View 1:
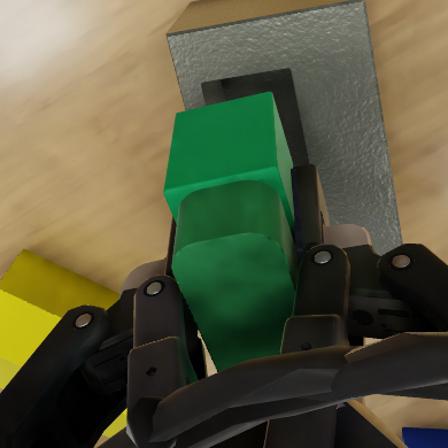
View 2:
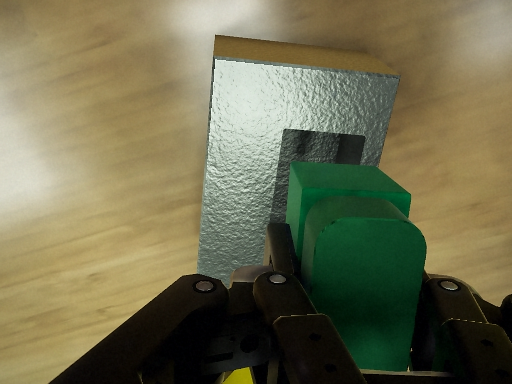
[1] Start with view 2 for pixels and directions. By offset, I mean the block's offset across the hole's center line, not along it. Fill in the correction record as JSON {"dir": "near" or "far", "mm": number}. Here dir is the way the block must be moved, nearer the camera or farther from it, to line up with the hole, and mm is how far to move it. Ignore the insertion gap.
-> {"dir": "near", "mm": 4.5}
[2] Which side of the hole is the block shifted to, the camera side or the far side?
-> The far side, 4.5 mm.
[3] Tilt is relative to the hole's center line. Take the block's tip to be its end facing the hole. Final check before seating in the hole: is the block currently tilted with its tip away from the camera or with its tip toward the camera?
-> It is tilted with its tip 12° away from the camera.
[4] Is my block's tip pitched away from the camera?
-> Yes.
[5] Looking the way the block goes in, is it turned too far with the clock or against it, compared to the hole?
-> Against it
